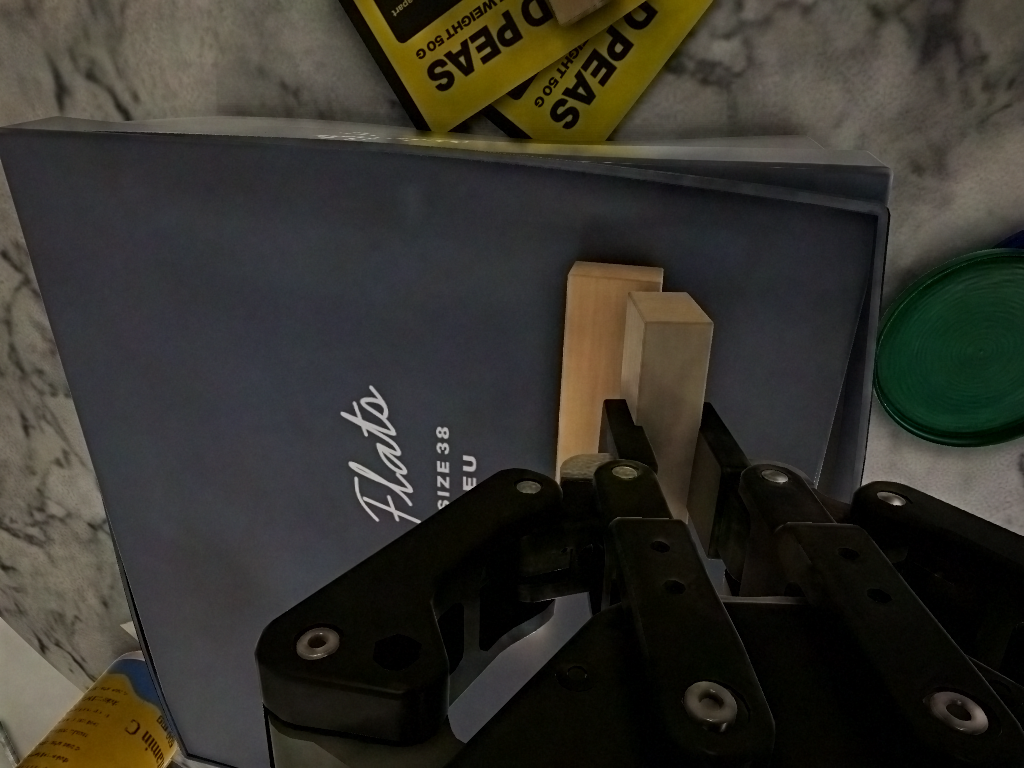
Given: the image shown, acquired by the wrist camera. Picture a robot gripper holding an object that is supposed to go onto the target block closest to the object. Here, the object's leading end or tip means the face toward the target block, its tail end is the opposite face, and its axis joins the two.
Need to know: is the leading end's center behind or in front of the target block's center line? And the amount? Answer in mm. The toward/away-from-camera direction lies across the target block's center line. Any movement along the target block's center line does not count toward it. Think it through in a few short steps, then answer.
Leading end at [644, 430], target block at [602, 403]
Gap along the axis ≈ 15.6 mm
Pushed straight on, it lands at [646, 404]
Its miss has a component of 6.6 px toward the viewer
Scale that way ≈ 3.11 px/mm
Offset = 6.6 / 3.11 = 2.1 mm
Answer: In front, 2.1 mm
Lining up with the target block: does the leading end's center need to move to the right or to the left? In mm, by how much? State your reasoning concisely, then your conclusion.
Leading end at [644, 430], target block at [602, 403]
Gap along the axis ≈ 15.6 mm
Pushed straight on, it lands at [646, 404]
Its miss has a component of 43.3 px to the right
Scale that way ≈ 3.52 px/mm
Offset = 43.3 / 3.52 = 12.3 mm
Answer: Left, 12.3 mm
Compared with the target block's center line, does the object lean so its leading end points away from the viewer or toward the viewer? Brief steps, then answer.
Leading end at [644, 430]
20 mm back along its center line: [658, 467]
If it were straight, that would be at [640, 469]
The difference has a component of 4.2 px toward the viewer
At about 3.6 px/mm, that's 4.2 / 3.6 = 1.2 mm
Its tail end leans asin(1.2 / 20) = 3° that way, so its leading end points away from the viewer
Answer: Away
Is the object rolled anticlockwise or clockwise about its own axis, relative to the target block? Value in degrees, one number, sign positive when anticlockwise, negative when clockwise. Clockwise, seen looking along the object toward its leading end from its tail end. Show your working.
Across its leading end, its midline runs from [616, 429] to [672, 430]
Matched to the target block, that would run from [616, 429] to [672, 431]
So it's rolled about 1° anticlockwise
Answer: 1
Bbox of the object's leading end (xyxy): [607, 290, 688, 548]
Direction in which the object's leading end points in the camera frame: [0.02, -0.38, 0.92]
